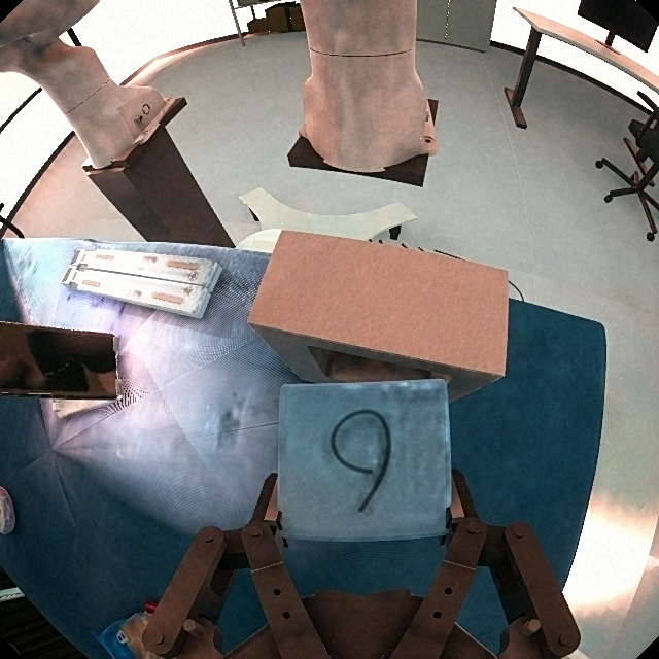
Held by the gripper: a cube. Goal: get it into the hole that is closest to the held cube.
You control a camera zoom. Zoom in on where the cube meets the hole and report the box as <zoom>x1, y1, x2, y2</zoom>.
<zoom>160, 190, 500, 530</zoom>
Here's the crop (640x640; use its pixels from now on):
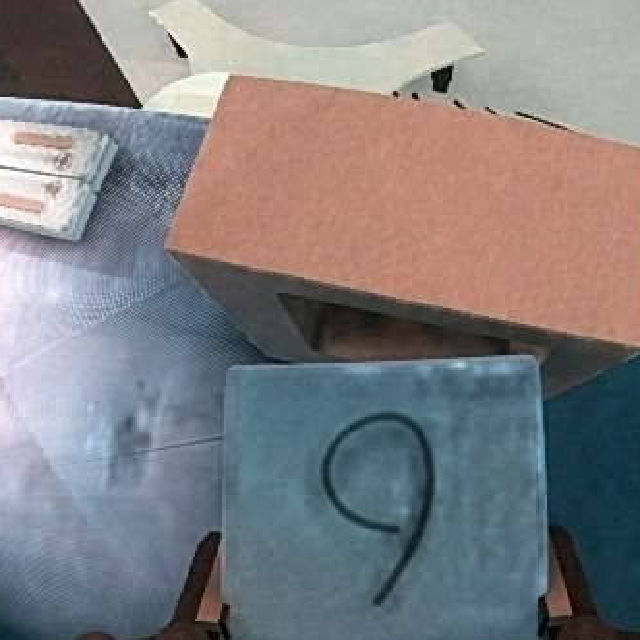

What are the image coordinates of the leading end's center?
(383,375)

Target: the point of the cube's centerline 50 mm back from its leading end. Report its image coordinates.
(387,557)

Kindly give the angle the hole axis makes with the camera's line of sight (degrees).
78°

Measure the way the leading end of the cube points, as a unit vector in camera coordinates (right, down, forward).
[-0.01, -0.96, 0.29]

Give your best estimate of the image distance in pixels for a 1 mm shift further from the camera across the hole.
0.7

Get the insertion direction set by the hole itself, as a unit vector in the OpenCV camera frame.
[0.25, -0.92, 0.31]

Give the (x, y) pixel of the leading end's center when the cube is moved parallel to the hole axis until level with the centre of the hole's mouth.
(393,334)

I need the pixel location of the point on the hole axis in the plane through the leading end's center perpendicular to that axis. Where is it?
(402,388)

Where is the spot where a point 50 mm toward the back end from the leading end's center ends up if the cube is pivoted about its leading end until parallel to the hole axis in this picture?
(339,554)

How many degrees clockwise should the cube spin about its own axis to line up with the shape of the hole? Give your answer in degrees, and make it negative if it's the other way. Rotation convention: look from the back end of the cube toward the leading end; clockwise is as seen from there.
0

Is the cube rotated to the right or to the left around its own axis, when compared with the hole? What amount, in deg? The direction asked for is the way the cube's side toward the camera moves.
0°

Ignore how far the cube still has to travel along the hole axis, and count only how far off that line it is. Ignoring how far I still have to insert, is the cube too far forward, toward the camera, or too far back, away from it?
It's too far forward.

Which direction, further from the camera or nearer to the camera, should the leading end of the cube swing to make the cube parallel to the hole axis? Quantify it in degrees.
Further, 4°

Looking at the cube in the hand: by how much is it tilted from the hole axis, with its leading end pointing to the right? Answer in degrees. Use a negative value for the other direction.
-15

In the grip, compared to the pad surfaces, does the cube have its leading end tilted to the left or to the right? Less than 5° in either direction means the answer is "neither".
neither

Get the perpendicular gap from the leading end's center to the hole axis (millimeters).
18.9 mm
